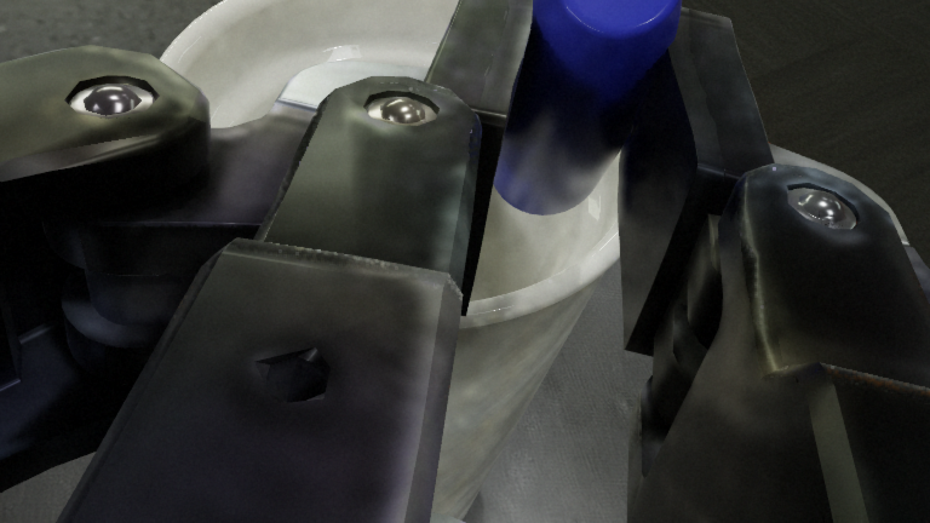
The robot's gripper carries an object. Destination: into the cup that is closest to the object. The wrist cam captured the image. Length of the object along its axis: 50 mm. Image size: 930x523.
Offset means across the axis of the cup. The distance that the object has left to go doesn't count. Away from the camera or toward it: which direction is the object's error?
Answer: Toward the camera.
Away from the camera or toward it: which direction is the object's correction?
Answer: Away from the camera.
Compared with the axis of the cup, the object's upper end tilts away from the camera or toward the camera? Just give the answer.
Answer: toward
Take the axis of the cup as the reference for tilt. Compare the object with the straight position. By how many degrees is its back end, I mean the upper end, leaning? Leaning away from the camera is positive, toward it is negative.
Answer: -26°
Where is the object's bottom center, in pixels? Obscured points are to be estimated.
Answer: (545, 160)
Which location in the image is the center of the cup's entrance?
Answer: (410, 106)
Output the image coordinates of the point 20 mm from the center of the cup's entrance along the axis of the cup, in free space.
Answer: (419, 10)
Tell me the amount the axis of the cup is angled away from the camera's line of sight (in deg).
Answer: 49
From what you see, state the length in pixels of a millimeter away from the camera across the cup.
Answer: 3.8
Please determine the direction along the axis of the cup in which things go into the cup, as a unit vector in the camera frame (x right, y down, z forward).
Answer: [-0.12, 0.61, 0.78]
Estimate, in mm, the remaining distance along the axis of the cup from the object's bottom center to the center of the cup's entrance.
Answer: 10.2 mm
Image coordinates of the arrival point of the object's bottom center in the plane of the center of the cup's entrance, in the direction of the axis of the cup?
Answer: (533, 205)
